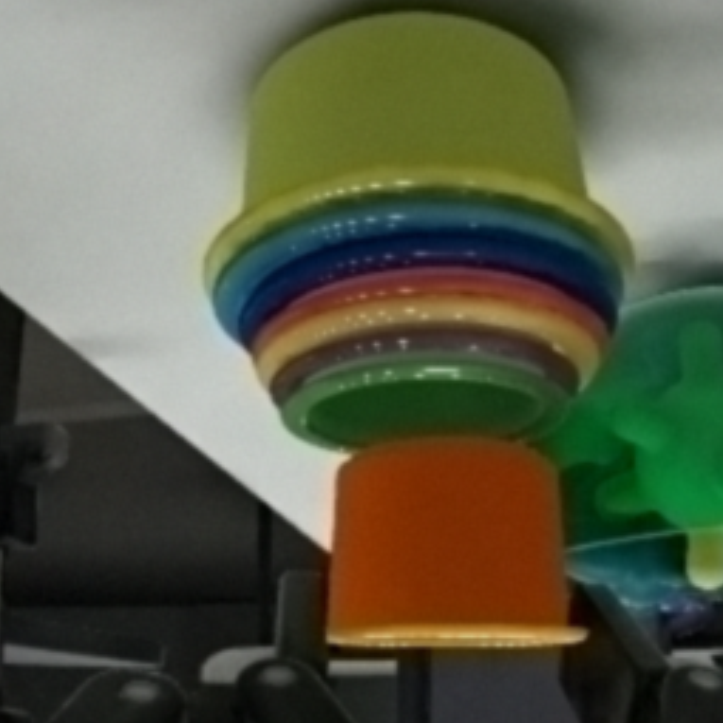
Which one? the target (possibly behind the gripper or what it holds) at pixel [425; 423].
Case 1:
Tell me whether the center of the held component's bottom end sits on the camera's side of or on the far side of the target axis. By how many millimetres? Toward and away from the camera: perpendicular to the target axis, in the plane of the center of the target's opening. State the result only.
2.0 mm to the far side

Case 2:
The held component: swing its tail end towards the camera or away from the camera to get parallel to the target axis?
towards

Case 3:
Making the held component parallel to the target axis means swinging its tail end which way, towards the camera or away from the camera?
towards

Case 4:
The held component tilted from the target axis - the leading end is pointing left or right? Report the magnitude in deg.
1° right
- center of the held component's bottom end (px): (446, 461)
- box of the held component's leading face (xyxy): [342, 434, 551, 483]
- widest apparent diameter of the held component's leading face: 209 px
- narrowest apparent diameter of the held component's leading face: 49 px
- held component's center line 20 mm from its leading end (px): (447, 567)
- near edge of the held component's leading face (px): (446, 434)
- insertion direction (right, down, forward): [0.01, -0.98, 0.21]
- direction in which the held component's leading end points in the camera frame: [0.02, -0.98, 0.18]
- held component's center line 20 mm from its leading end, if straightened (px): (449, 566)
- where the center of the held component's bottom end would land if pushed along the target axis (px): (445, 425)
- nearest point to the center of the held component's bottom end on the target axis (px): (426, 459)
